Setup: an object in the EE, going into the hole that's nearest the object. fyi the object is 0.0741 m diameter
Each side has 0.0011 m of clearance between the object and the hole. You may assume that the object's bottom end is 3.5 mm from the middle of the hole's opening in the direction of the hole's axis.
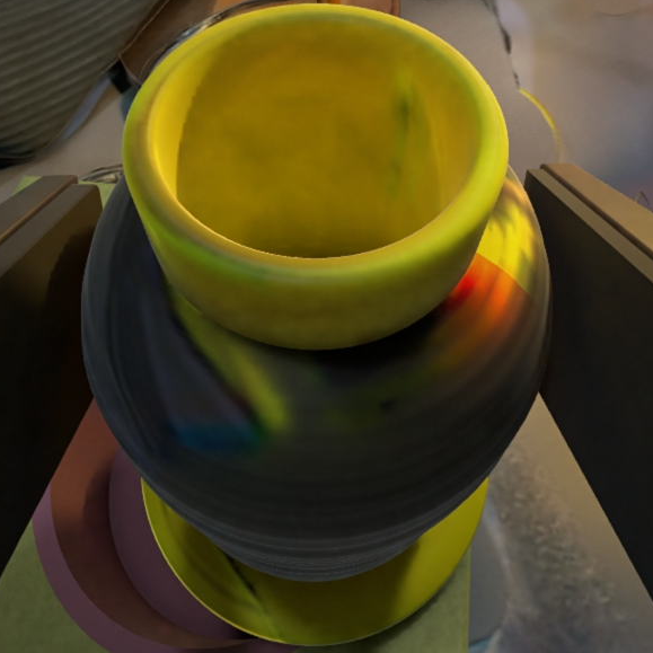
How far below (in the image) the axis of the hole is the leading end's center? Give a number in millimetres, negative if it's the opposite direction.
0.4
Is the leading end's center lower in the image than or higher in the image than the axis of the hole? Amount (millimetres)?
0.4 mm lower
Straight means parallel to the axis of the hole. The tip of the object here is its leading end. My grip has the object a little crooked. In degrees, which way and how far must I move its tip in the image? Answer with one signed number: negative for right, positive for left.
-4°
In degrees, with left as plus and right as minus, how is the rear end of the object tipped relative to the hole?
-4°
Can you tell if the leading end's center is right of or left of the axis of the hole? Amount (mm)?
21.6 mm right
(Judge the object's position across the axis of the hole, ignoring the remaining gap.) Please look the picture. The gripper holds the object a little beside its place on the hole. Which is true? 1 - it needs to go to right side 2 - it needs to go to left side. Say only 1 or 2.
2
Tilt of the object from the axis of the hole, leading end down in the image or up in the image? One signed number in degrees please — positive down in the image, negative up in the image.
0
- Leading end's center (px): (316, 432)
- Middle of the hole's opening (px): (221, 436)
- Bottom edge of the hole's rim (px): (199, 648)
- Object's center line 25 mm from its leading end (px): (313, 397)
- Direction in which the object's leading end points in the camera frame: [0.00, 0.56, 0.83]
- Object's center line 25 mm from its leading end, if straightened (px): (302, 397)
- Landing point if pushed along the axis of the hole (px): (317, 436)
